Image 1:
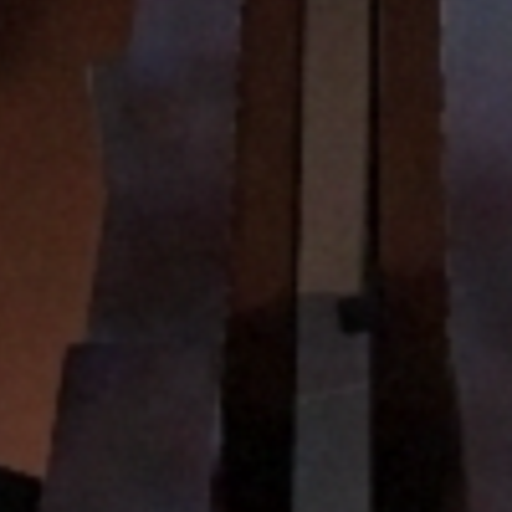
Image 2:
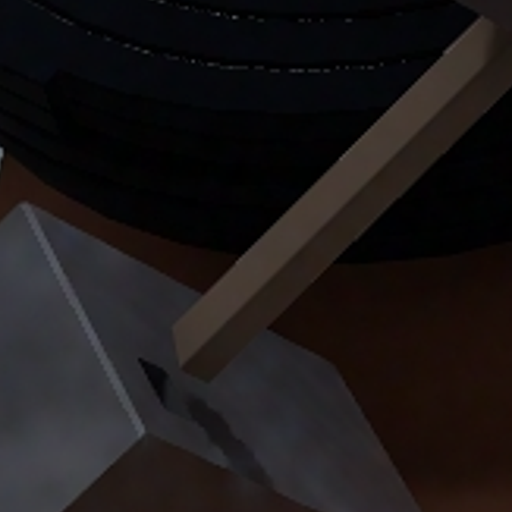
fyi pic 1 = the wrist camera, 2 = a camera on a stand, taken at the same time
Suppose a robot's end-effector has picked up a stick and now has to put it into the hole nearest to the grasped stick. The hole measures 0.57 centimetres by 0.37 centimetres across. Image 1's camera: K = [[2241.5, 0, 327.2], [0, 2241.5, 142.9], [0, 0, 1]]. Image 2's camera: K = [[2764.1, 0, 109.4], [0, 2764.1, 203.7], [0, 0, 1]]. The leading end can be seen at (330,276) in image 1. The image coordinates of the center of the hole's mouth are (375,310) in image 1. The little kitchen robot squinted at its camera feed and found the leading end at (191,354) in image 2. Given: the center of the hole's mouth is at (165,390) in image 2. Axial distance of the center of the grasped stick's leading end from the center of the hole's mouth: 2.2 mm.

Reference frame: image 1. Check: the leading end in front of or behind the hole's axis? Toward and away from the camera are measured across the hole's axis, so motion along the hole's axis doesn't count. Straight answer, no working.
behind
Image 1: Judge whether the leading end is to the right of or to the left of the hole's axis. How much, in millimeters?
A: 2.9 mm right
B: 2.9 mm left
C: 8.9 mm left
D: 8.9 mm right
B
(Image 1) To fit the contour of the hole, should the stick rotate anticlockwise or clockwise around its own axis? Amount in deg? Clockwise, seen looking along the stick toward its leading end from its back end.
13° anticlockwise
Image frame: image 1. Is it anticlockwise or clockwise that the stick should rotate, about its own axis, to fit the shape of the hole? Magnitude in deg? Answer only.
13° anticlockwise
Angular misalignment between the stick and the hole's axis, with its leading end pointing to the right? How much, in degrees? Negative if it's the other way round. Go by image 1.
-7
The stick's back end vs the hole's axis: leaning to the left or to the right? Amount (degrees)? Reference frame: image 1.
7° right
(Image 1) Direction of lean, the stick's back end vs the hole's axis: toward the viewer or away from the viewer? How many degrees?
9° toward
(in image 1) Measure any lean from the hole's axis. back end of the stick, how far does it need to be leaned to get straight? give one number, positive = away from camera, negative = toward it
+9°
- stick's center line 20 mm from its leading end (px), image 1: (334,112)
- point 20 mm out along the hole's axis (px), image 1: (342,120)
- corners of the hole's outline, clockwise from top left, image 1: (333,300), (407,283), (418,320), (343,337)
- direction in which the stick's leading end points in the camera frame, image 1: [-0.01, 0.60, 0.80]
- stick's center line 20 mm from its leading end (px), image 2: (361,185)
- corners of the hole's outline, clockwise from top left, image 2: (136,356), (167,371), (195,424), (164,409)
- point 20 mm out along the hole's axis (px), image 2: (354,211)
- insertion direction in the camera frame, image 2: [-0.68, 0.67, 0.29]
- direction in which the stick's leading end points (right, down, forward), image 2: [-0.60, 0.64, 0.47]
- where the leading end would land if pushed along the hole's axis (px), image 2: (171,373)
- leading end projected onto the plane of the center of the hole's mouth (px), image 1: (333,296)
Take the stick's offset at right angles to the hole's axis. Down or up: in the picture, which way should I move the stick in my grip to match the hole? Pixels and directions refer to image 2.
down
